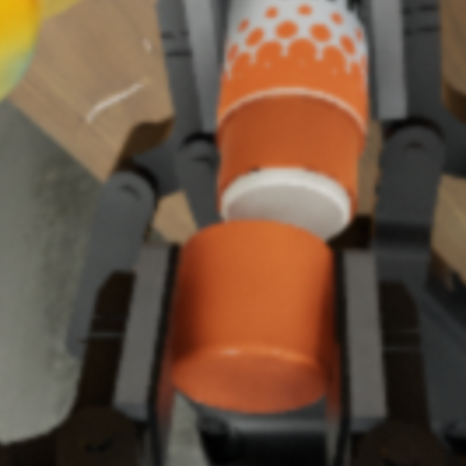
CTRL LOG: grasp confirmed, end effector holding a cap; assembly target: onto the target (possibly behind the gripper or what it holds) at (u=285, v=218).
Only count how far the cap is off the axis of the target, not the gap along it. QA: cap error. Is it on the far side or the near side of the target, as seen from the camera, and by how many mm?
Far side, 5 mm
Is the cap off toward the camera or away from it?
away
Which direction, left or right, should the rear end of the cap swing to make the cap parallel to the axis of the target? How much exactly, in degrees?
1 degree left
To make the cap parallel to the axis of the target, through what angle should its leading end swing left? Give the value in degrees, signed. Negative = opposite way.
-1
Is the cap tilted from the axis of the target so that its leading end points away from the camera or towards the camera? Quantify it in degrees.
0 degrees
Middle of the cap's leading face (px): (256, 260)
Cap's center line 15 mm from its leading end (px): (252, 334)
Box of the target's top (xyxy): [222, 181, 350, 250]
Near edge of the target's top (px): (288, 181)
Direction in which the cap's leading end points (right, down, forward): [0.10, -0.89, 0.43]
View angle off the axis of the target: 57 degrees
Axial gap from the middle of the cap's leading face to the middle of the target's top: 6 mm
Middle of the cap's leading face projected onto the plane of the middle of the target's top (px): (258, 230)
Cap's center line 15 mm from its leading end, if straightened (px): (251, 334)
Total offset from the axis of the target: 7 mm
